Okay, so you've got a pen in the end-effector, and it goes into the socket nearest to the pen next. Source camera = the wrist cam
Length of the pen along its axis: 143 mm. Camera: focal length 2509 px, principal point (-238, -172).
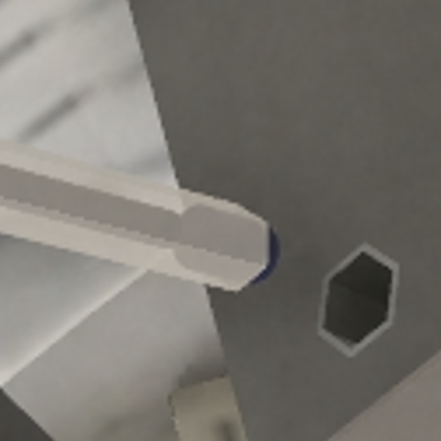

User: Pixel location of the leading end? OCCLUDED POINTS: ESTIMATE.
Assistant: (255, 252)
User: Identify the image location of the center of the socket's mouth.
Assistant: (357, 299)
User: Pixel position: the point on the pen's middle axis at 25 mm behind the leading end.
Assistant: (56, 199)
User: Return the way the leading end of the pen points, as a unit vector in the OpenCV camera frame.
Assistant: [0.78, 0.27, 0.57]
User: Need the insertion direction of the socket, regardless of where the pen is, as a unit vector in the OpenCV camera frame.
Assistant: [0.81, 0.41, 0.41]
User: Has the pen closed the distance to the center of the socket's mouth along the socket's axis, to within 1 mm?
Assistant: No
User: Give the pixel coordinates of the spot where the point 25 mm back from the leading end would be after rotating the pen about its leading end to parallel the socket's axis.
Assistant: (41, 151)
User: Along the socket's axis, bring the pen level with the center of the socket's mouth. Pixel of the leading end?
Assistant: (306, 276)
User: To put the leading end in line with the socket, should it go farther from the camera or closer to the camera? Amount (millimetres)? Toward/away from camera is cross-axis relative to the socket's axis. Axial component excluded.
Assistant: Closer, 7.5 mm
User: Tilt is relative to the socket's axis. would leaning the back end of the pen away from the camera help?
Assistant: yes
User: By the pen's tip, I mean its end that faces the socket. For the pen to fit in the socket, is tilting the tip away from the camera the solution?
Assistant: No
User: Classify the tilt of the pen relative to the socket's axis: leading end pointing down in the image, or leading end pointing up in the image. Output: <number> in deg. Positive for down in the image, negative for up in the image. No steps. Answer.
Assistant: -7
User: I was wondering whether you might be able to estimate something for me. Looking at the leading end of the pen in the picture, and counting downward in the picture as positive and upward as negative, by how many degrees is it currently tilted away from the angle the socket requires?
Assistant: -7°
